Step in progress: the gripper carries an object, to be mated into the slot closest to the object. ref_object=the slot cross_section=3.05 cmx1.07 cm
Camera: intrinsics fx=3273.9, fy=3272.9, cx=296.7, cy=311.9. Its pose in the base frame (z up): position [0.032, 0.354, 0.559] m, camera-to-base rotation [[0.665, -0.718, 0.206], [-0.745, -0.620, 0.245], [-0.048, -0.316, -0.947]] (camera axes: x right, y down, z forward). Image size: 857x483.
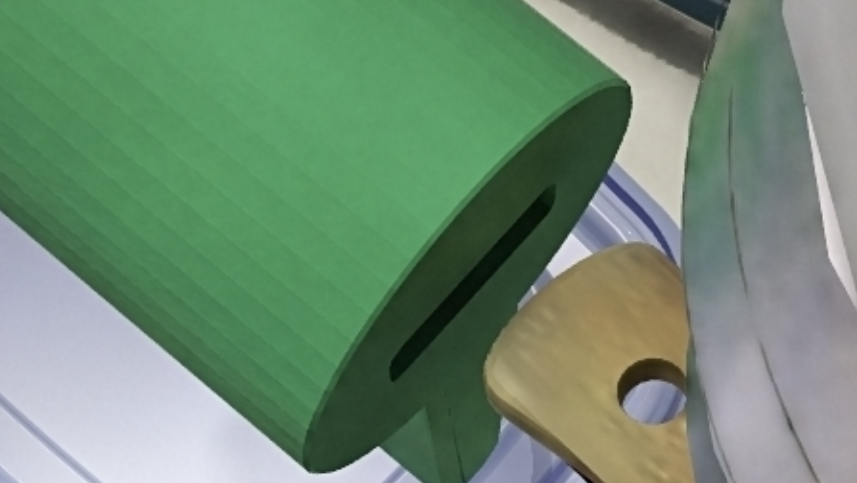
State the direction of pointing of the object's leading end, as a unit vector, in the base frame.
[0.13, 0.98, -0.12]
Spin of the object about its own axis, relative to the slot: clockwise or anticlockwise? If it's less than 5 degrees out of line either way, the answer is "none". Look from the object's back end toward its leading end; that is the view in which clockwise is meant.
none
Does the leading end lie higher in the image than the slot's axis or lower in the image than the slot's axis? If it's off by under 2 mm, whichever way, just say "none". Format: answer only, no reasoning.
higher
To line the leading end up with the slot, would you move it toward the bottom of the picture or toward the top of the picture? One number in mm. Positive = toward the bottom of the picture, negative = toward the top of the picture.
3.9
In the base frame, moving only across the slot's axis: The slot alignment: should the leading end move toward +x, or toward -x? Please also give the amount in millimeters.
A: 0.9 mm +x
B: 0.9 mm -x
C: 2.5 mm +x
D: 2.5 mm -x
D
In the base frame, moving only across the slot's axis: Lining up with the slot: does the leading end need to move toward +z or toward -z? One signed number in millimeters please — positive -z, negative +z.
5.7
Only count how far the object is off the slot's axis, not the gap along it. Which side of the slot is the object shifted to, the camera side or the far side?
The camera side, 4.9 mm.
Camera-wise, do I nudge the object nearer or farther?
farther
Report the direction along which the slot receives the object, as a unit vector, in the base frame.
[0.00, 1.00, 0.00]
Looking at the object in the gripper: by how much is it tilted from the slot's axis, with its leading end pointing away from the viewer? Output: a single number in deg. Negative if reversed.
8
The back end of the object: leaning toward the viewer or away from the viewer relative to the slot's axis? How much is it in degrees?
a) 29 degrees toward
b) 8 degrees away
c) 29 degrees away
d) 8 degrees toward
d
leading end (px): (541, 295)
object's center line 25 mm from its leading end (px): (686, 438)
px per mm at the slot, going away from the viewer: 1.7
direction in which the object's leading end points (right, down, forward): [-0.64, -0.66, 0.38]
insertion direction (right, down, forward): [-0.75, -0.62, 0.24]
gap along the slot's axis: 8.4 mm
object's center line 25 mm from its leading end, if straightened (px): (704, 428)
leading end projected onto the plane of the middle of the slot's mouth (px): (487, 251)
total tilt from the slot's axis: 10 degrees
